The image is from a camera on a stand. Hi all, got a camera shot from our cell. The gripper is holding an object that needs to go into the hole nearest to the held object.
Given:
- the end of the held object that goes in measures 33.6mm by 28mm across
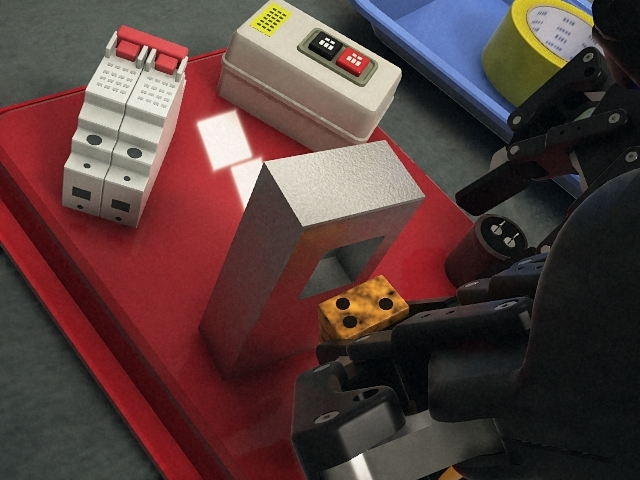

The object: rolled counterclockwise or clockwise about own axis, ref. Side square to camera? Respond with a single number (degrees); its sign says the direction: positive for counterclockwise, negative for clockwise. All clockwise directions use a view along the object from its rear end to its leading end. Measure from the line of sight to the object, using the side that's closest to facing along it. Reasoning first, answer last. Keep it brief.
Across its leading end, its midline runs from (317, 330) to (379, 300)
Square to the camera, that would run from (320, 337) to (378, 292)
So it's rolled about 22° clockwise
So: -22
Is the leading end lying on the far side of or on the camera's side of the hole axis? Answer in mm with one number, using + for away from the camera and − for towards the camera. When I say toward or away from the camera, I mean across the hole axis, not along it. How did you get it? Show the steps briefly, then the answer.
Leading end at (349, 315), hole at (340, 268)
Gap along the axis ≈ 17.5 mm
Pushed straight in, it lands at (327, 278)
Its miss has a component of 1.8 px away from the camera
Scale that way ≈ 0.92 px/mm
Offset = 1.8 / 0.92 = 2.0 mm
So: 2.0
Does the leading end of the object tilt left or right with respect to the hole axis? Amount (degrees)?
6° left
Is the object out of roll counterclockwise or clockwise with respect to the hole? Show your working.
Across its leading end, its midline runs from (317, 330) to (379, 300)
Matched to the hole, that would run from (318, 324) to (378, 306)
So it's rolled about 15° counterclockwise
So: Counterclockwise
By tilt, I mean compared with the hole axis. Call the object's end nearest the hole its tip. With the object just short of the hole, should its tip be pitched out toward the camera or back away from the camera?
Out toward the camera
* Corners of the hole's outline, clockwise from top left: (325, 251), (386, 234), (353, 282), (296, 300)
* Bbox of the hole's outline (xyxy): [296, 234, 386, 300]
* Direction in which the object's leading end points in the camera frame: [-0.50, -0.63, 0.59]
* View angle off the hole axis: 69°
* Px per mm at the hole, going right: 2.6
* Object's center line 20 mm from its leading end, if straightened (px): (375, 360)
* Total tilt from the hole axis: 14°
